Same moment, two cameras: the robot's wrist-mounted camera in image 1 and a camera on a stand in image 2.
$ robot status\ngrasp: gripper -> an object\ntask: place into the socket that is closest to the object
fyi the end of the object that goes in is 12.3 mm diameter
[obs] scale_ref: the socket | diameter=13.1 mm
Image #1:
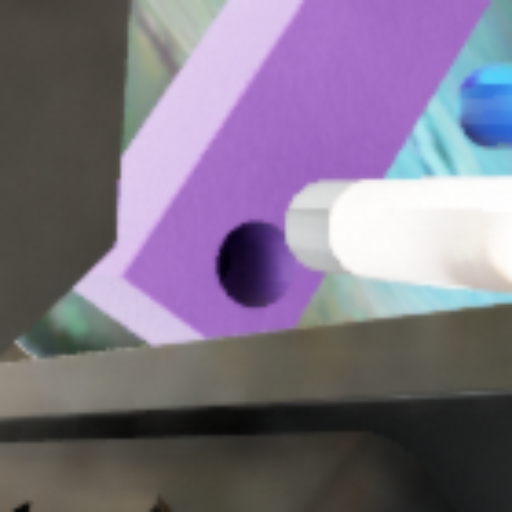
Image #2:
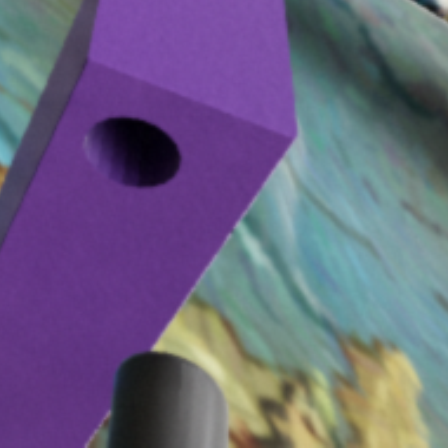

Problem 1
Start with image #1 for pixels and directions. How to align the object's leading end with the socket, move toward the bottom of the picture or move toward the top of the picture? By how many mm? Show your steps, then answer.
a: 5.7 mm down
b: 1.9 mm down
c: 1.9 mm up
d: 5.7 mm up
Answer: Leading end at (319, 226), socket at (256, 264)
Gap along the axis ≈ 32.5 mm
Pushed straight in, it lands at (224, 225)
Its miss has a component of 37.7 px toward the top of the picture
Scale that way ≈ 6.67 px/mm
Offset = 37.7 / 6.67 = 5.7 mm
Answer: a

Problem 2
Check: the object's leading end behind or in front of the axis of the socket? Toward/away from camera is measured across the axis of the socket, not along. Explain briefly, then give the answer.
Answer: Image #1: leading end at (319, 226), socket at (256, 264)
Image #2: leading end at (170, 379), socket at (131, 152)
Let g be the gap along the axis, d the offset away from image #1's camera, and s the offset downward in image #1
s ≈ -5.7 mm
In image #1 it looks 8.0 mm out along the axis: 0.41 g + 0.91 d + 0.03 s = 8.0
In image #2 it looks 24.5 mm out along the axis: 0.67 g + 0.22 d - 0.71 s = 24.5
Solving: g = 32.4 mm, d = -5.6 mm
Answer: In front

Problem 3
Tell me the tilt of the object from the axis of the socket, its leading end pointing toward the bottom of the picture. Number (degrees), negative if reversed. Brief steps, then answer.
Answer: Leading end at (319, 226)
30 mm back along its center line: (431, 231)
If it were straight, that would be at (432, 227)
The difference has a component of 4.3 px toward the bottom of the picture
At about 8.64 px/mm, that's 4.3 / 8.64 = 0.5 mm
Its rear end leans asin(0.5 / 30) = 1° that way, so its leading end points toward the top of the picture
Answer: -1
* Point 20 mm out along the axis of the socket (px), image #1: (314, 267)
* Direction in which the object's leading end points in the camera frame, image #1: [-0.45, 0.10, 0.89]
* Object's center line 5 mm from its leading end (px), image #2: (168, 418)
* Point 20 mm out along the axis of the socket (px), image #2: (118, 257)
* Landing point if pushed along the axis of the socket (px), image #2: (180, 183)
